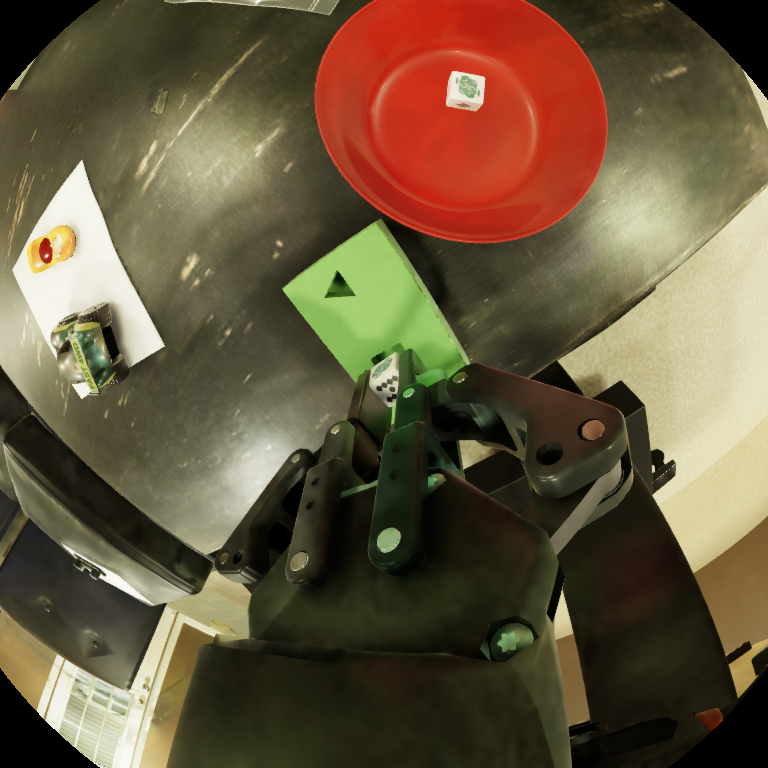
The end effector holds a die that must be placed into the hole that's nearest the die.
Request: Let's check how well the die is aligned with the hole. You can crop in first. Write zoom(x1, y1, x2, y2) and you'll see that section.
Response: zoom(320, 310, 430, 420)
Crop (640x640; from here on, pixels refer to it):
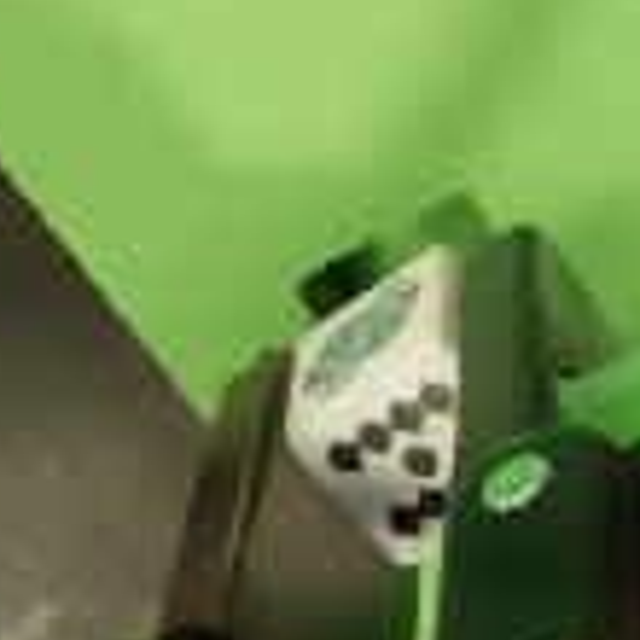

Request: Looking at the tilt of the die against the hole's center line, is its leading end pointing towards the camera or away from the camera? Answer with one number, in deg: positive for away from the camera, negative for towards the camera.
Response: -1

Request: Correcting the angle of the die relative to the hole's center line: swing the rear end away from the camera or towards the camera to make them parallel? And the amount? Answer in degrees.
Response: 1° towards

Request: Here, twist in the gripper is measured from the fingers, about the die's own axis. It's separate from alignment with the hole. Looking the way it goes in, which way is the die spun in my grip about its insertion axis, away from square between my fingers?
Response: Counterclockwise

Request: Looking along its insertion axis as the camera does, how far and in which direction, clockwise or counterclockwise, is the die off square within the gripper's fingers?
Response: It's 6° counterclockwise off square in the fingers.

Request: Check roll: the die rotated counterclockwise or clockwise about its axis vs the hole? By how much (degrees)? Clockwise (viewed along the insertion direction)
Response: 5° counterclockwise

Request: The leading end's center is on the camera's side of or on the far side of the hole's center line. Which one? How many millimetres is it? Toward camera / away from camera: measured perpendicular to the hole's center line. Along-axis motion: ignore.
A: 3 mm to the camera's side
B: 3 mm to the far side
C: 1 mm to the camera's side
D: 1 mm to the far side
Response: A

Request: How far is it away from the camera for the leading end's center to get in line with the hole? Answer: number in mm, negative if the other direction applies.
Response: +3

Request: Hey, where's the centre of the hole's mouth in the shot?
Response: (432,315)

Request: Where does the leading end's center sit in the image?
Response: (426,353)

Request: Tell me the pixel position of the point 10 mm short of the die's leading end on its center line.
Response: (423,417)

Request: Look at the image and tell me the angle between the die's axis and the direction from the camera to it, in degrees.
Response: 30

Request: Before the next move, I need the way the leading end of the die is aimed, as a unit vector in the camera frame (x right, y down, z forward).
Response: [0.05, -0.54, 0.84]

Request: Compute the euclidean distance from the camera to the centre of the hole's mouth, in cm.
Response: 17.2 cm

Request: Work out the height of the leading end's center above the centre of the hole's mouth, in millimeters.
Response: 11

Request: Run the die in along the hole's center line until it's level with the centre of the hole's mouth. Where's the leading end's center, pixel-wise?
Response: (429,289)

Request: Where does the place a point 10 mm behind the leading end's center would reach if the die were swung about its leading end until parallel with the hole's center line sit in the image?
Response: (423,416)

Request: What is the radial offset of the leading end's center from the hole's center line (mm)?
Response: 3
